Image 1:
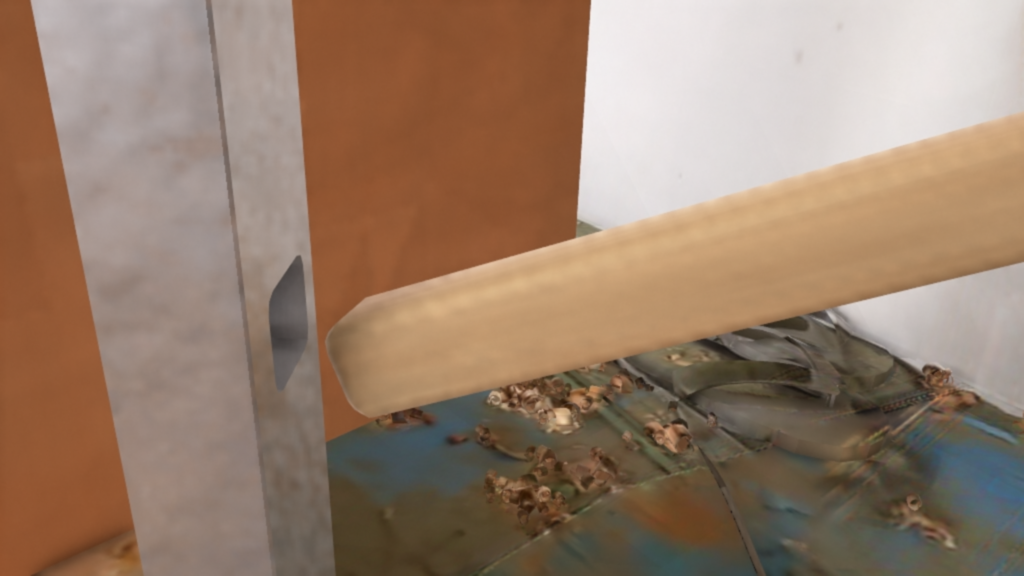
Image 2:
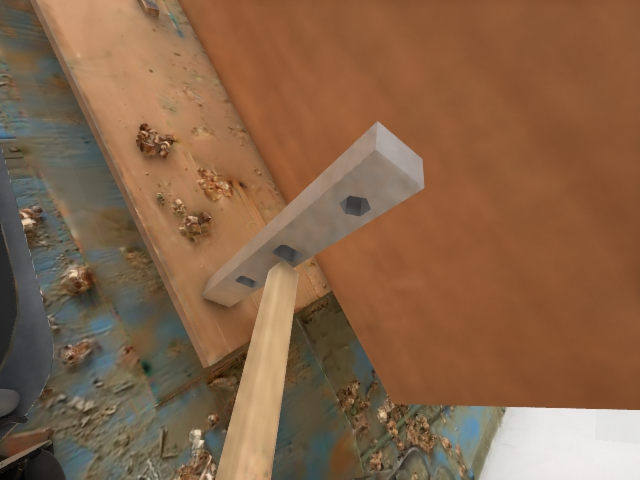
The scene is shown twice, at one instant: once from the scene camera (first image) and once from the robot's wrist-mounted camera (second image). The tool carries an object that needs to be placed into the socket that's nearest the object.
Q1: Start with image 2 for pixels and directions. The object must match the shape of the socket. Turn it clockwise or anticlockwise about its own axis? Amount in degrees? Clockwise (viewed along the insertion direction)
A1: 8° anticlockwise
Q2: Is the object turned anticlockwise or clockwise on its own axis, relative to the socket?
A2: Clockwise
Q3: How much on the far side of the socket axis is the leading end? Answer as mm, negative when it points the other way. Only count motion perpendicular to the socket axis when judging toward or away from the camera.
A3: 10.6
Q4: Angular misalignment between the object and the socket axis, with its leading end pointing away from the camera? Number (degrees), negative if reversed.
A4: 24
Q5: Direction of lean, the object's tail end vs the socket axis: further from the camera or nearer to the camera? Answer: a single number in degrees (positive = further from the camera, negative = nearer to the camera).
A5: -24
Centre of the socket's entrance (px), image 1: [289, 322]
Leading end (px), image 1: [356, 359]
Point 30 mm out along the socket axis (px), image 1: [463, 331]
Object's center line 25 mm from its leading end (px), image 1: [480, 326]
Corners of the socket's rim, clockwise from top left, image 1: [301, 248], [309, 341], [277, 401], [266, 299]
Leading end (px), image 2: [283, 270]
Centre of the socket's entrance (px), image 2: [287, 253]
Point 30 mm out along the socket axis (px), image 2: [278, 288]
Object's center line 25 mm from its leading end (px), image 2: [279, 292]
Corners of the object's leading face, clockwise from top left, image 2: [268, 270], [282, 258], [299, 271], [285, 282]
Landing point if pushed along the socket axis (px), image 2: [286, 260]
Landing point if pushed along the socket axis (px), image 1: [301, 356]
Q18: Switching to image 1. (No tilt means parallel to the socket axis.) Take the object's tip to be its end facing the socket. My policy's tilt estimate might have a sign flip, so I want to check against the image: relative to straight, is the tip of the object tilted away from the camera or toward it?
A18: The tip is tilted away from the camera.
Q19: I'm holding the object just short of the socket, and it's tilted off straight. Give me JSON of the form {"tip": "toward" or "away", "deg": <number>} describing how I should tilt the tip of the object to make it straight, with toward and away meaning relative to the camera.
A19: {"tip": "toward", "deg": 19}
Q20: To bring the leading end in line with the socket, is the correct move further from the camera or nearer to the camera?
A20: Nearer
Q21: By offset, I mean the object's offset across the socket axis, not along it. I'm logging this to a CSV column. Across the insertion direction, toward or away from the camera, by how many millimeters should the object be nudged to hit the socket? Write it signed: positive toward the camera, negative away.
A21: 8.9
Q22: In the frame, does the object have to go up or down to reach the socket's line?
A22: It has to go up in the frame.
